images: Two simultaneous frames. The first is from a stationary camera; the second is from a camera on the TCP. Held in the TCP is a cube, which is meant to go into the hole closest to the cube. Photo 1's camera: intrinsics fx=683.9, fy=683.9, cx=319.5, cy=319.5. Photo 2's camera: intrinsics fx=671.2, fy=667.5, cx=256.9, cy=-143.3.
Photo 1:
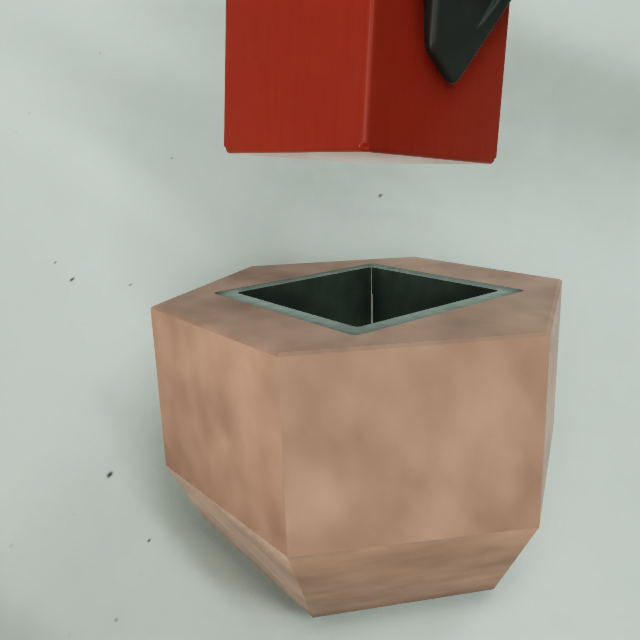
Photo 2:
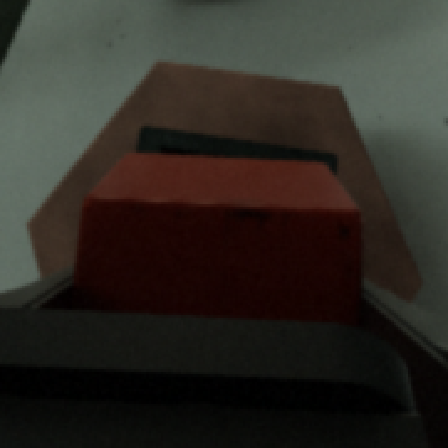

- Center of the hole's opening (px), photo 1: (365, 291)
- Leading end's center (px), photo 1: (359, 158)
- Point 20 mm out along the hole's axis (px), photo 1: (364, 218)
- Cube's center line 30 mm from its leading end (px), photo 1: (365, 35)
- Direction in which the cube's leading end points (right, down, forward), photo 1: [-0.04, 0.98, 0.19]
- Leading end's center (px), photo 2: (219, 270)
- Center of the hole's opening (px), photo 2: (224, 253)
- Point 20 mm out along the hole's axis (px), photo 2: (223, 268)
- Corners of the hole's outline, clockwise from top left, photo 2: (153, 144), (320, 169), (301, 373), (117, 346)
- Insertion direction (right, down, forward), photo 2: [-0.04, 0.36, 0.93]
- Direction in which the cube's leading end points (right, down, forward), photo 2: [-0.03, 0.26, 0.96]
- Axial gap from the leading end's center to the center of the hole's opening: 35.5 mm
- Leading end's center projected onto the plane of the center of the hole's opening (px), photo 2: (221, 243)
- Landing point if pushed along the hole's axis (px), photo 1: (361, 293)
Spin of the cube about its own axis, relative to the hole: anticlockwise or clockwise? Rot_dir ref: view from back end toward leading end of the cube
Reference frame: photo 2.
Anticlockwise
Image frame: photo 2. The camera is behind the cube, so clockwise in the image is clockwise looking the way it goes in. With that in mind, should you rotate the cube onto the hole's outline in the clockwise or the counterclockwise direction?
Rotate it in the clockwise direction.
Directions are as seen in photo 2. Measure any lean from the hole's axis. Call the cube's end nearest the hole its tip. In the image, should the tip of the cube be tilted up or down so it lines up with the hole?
down
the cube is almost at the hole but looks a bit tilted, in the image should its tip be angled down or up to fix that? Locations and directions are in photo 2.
its tip should be angled down.
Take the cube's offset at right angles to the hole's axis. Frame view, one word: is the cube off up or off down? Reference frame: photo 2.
up
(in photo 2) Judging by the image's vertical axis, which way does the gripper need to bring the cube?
Down
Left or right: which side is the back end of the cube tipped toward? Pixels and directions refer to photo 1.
Right
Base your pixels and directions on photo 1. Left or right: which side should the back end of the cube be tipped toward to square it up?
Left
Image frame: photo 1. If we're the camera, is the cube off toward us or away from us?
toward us
